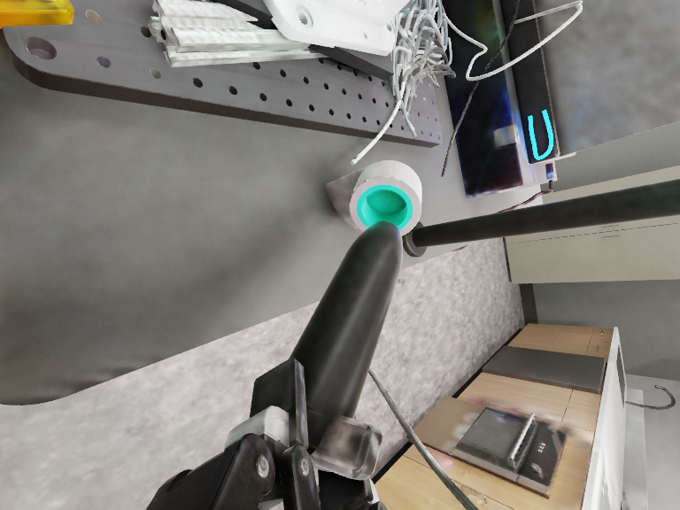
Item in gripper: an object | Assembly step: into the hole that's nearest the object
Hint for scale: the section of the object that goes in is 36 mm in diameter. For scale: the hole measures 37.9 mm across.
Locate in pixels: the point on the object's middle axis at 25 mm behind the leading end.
(376, 254)

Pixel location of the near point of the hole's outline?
(387, 189)

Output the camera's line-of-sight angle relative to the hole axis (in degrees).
31

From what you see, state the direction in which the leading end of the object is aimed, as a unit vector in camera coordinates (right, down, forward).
[0.37, -0.66, 0.65]

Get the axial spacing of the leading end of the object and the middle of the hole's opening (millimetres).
27

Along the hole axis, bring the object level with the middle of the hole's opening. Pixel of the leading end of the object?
(389, 214)

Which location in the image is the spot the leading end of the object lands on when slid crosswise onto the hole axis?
(380, 228)

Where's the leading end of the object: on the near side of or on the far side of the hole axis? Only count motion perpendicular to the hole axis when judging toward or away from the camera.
Far side

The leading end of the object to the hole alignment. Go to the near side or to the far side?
Near side

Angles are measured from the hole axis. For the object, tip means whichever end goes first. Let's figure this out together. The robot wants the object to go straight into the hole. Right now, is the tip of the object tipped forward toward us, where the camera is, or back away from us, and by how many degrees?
Forward toward us, 5 degrees.

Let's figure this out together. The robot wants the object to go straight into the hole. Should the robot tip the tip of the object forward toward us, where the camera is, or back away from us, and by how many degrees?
Back away from us, 5 degrees.

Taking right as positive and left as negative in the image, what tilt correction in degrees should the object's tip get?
-8°

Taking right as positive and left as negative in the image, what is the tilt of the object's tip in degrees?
8°
